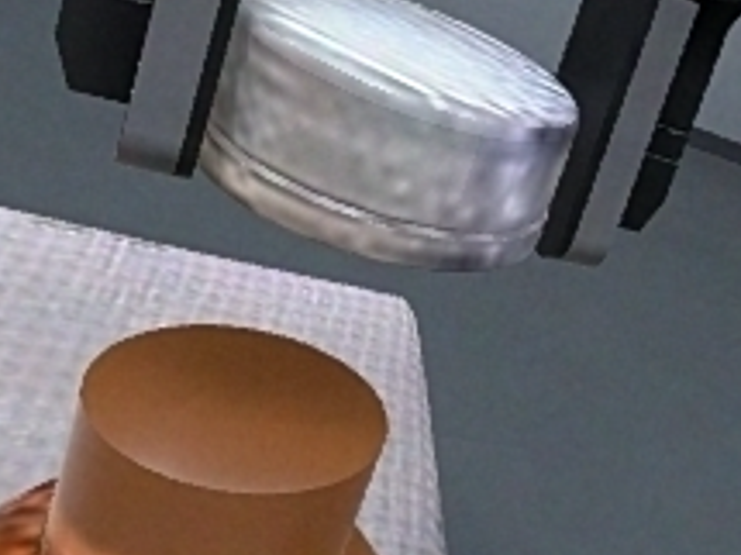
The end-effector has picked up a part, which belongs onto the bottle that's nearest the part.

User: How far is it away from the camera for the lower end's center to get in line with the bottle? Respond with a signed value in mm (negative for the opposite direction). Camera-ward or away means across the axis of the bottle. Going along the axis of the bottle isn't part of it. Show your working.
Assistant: Lower end at [377, 185], bottle at [247, 402]
Gap along the axis ≈ 30.7 mm
Pushed straight on, it lands at [302, 382]
Its miss has a component of 32.0 px further from the camera
Scale that way ≈ 4.59 px/mm
Offset = 32.0 / 4.59 = 7.0 mm
So: -7.0
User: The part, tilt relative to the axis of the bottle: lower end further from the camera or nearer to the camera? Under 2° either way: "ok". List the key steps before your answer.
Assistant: If it were straight, the part would be seen about 66° from end-on
It's seen about 67° from end-on
Its top leans 67 - 66 = 1° further from the camera, so its lower end points nearer to the camera
So: ok
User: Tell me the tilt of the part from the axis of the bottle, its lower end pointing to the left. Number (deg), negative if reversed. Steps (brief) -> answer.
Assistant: Lower end at [377, 185]
10 mm back along its center line: [402, 114]
If it were straight, that would be at [403, 114]
The difference has a component of 0.8 px to the left
At about 9.03 px/mm, that's 0.8 / 9.03 = 0.1 mm
Its top leans asin(0.1 / 10) = 1° that way, so its lower end points to the right
So: -1
